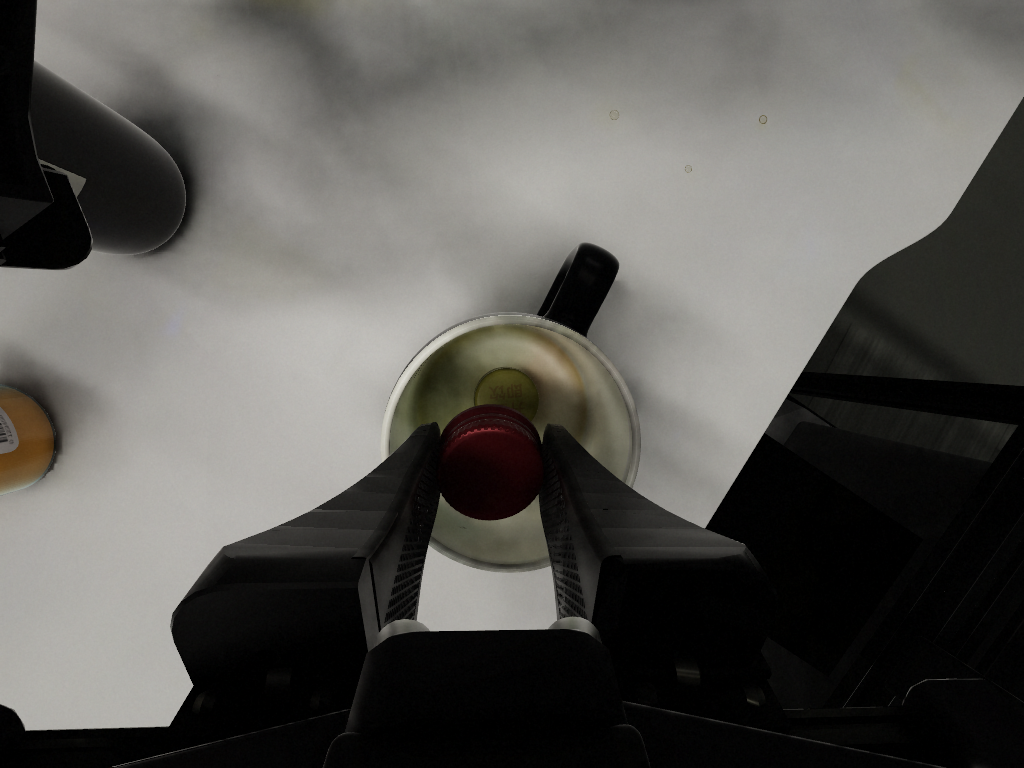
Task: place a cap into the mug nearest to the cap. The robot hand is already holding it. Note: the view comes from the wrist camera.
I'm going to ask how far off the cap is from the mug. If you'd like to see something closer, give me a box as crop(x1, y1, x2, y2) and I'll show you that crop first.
crop(320, 190, 790, 660)
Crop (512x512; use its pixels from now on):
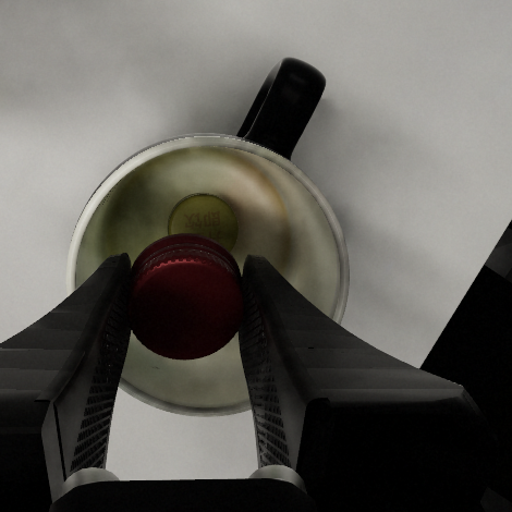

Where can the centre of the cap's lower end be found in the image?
(185, 285)

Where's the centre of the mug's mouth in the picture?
(210, 280)

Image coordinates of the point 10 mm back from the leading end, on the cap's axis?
(185, 305)

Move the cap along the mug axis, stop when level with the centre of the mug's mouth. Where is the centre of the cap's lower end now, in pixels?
(185, 281)

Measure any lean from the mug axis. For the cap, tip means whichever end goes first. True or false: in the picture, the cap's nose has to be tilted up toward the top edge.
False

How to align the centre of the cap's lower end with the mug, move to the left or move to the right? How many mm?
right, 7 mm

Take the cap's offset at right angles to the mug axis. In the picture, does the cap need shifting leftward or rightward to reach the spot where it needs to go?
It needs shifting rightward.
